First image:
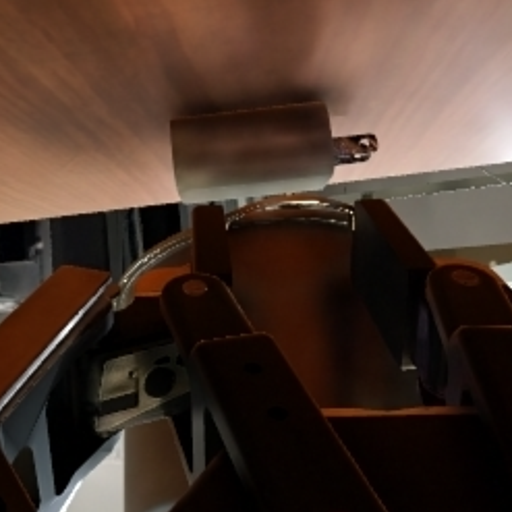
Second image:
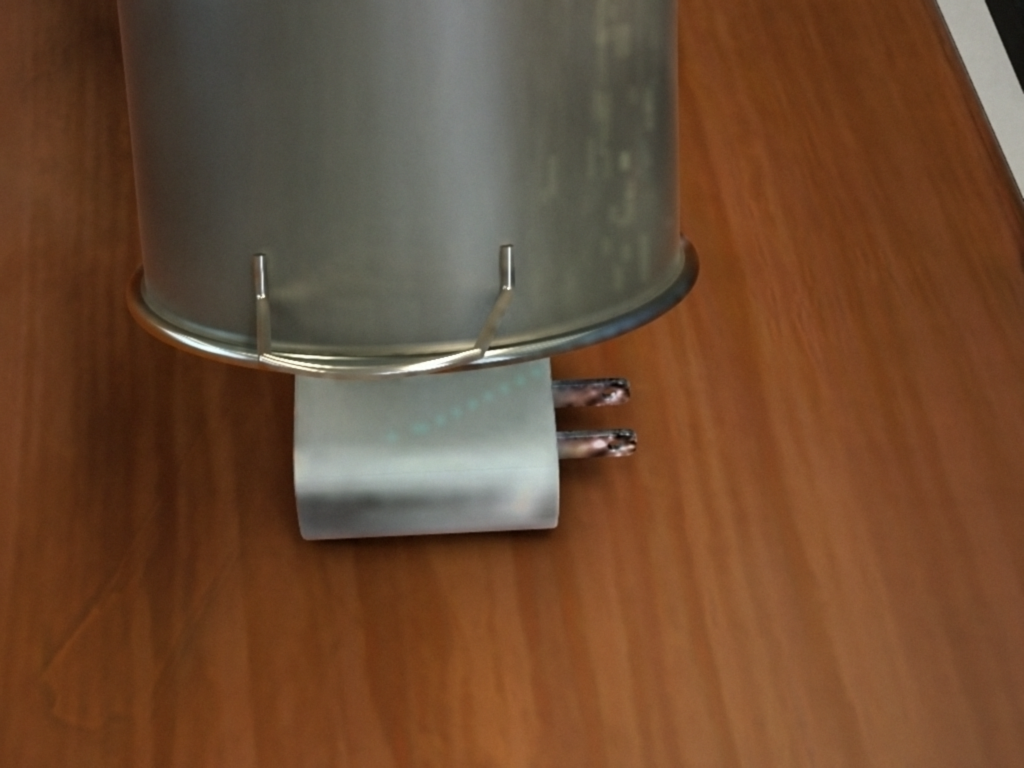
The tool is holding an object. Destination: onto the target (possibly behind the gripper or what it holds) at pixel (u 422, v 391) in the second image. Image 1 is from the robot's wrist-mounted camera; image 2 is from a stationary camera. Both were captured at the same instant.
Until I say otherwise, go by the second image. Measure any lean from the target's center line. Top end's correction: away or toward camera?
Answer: toward
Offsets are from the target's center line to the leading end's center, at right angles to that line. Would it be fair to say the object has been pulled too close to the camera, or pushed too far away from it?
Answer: pulled
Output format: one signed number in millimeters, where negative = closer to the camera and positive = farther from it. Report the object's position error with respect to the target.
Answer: -4.6
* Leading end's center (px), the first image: [266, 301]
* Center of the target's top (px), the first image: [253, 191]
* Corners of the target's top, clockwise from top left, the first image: [174, 191], [336, 173], [323, 191], [181, 206]
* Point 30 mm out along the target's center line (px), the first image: [265, 287]
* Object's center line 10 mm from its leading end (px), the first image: [271, 330]
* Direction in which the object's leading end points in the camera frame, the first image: [-0.03, -0.75, 0.66]
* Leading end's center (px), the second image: [415, 277]
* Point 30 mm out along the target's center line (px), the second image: [415, 275]
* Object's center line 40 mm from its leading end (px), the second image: [401, 42]
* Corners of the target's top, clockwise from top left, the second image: [293, 337], [547, 326], [558, 448], [290, 460]
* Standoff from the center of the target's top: 34.1 mm
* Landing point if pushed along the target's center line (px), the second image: [423, 410]
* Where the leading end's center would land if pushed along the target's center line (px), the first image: [253, 193]
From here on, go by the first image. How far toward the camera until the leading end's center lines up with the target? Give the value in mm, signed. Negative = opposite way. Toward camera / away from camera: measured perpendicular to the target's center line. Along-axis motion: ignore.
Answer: 4.6
